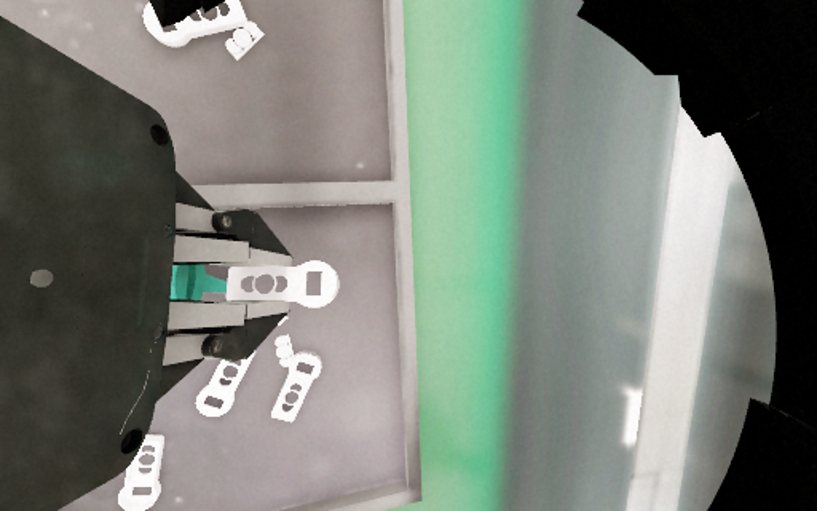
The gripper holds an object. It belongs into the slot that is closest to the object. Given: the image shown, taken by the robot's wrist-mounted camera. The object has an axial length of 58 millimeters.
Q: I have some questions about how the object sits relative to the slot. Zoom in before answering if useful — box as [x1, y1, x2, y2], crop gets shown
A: [120, 160, 390, 430]
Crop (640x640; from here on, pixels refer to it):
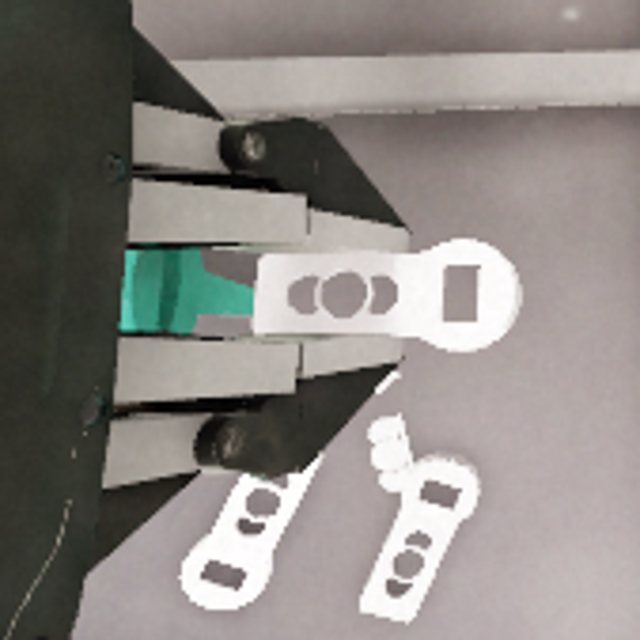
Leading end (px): [264, 295]
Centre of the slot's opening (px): [170, 285]
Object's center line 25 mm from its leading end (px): [373, 295]
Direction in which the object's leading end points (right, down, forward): [-1.00, 0.00, 0.02]
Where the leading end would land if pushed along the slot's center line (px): [162, 295]
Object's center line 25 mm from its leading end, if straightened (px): [382, 296]

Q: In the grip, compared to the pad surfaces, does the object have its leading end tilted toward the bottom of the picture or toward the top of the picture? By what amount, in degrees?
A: 0.3° down

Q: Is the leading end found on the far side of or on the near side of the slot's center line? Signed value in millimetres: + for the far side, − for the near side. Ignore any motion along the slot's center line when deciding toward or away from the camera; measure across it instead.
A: -4

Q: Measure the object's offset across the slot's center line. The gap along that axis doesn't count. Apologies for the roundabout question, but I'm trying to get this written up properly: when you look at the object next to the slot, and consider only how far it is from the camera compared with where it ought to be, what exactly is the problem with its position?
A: It's too close to the camera

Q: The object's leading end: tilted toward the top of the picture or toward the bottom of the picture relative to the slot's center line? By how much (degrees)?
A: 0.3° down

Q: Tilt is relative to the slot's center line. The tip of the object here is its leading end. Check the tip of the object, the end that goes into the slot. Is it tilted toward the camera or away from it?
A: Away from it
